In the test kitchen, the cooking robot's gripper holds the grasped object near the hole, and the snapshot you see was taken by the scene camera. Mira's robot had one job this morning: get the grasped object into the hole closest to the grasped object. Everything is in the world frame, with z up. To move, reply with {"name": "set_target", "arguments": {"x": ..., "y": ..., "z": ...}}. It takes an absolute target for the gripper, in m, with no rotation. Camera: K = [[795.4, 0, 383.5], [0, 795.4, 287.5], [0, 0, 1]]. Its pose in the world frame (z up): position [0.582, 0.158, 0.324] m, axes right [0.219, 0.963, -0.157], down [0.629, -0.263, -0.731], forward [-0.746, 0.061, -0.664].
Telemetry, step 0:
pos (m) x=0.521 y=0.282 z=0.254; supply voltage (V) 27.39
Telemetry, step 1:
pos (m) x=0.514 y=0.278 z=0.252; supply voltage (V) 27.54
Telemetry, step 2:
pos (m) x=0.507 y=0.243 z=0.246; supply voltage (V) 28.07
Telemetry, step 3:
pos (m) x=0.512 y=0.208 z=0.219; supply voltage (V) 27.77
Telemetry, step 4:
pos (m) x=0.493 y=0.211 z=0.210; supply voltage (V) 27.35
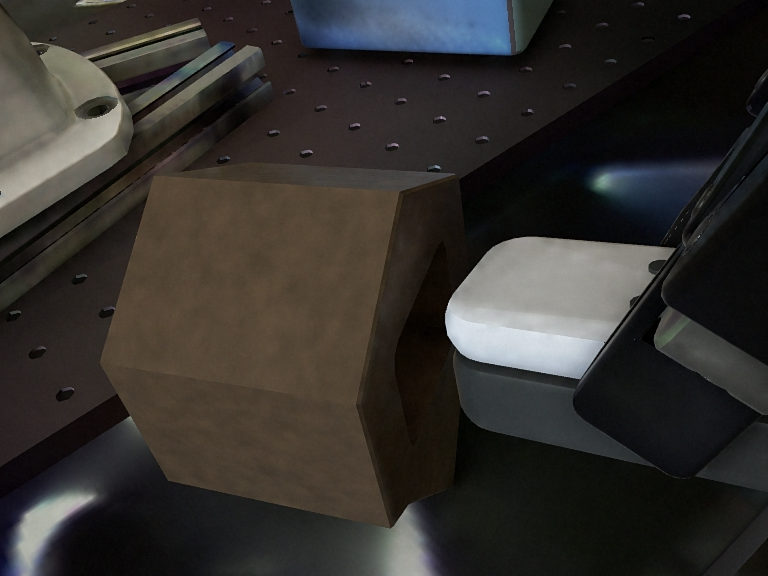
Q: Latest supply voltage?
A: 27.35 V
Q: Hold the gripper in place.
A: {"name": "set_target", "arguments": {"x": 0.493, "y": 0.211, "z": 0.210}}
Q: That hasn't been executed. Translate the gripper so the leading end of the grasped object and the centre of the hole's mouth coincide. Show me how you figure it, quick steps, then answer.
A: Now at x=0.493 y=0.211 z=0.210
Move by x=-0.009 y=-0.009 z=-0.010
x: 0.493 - 0.009 = 0.484
y: 0.211 - 0.009 = 0.202
z: 0.210 - 0.010 = 0.200
Final answer: {"name": "set_target", "arguments": {"x": 0.484, "y": 0.202, "z": 0.200}}
